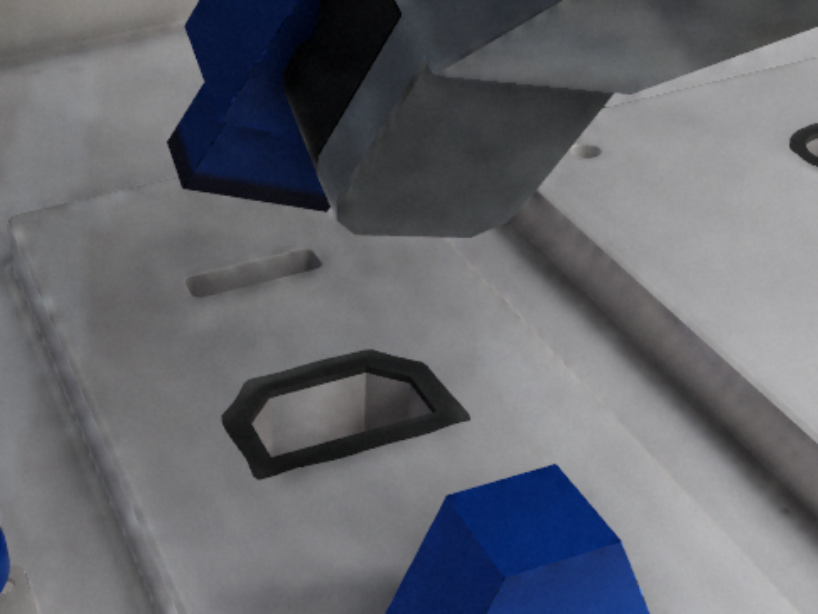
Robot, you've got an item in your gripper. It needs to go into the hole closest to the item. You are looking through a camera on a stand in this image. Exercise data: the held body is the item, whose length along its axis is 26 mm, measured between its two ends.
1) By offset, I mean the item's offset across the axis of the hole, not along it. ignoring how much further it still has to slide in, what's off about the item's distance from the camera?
it's too far
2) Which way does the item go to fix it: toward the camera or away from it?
Toward the camera, 4 mm.
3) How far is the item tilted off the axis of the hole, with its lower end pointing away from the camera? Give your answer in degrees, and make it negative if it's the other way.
10
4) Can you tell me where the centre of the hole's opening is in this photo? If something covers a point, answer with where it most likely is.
[336, 405]
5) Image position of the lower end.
[245, 169]
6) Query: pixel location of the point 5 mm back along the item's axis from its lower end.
[271, 133]
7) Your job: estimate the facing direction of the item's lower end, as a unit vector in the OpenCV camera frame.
[-0.43, 0.58, 0.69]
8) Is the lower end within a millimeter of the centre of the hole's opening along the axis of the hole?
No
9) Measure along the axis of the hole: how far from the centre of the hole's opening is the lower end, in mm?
26 mm
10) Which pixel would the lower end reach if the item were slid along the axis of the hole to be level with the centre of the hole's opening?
[256, 382]
